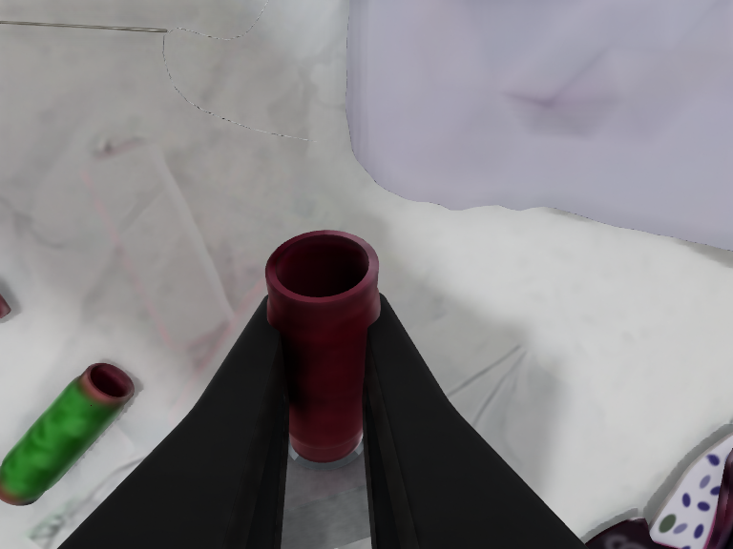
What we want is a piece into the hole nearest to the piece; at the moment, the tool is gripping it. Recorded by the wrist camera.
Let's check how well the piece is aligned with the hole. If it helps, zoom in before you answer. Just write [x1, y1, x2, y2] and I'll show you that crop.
[170, 150, 530, 510]
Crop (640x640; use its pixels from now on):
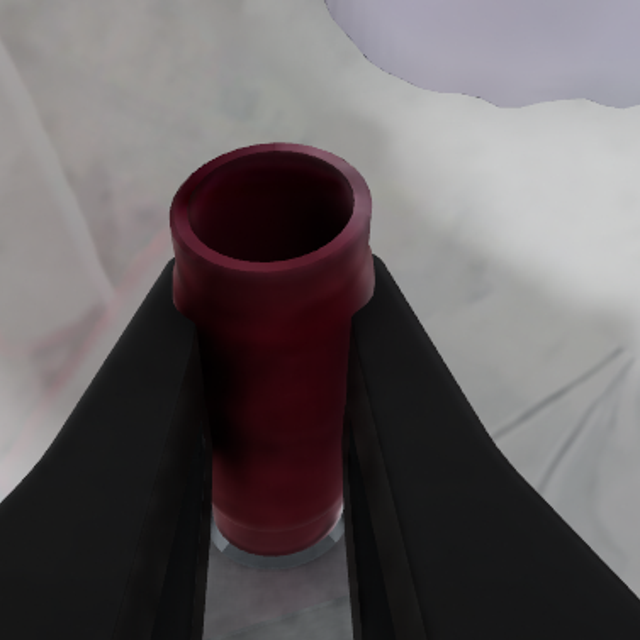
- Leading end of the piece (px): [279, 503]
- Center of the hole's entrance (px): [279, 511]
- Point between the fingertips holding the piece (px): [276, 301]
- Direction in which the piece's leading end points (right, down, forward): [-0.04, 0.59, 0.81]
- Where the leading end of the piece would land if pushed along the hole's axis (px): [279, 527]
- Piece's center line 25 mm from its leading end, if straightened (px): [279, 386]
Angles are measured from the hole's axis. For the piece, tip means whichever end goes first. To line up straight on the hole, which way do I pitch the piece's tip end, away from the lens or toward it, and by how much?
Toward the lens, 4°
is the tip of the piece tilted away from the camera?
yes
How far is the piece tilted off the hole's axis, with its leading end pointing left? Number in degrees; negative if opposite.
-1
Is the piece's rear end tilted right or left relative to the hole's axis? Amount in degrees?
1° left
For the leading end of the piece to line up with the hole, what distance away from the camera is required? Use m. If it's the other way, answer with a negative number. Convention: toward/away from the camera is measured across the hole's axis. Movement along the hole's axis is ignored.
0.0021
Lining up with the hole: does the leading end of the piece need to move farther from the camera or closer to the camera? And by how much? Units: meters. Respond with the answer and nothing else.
0.0021 m farther
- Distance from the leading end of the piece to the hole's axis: 0.0021 m
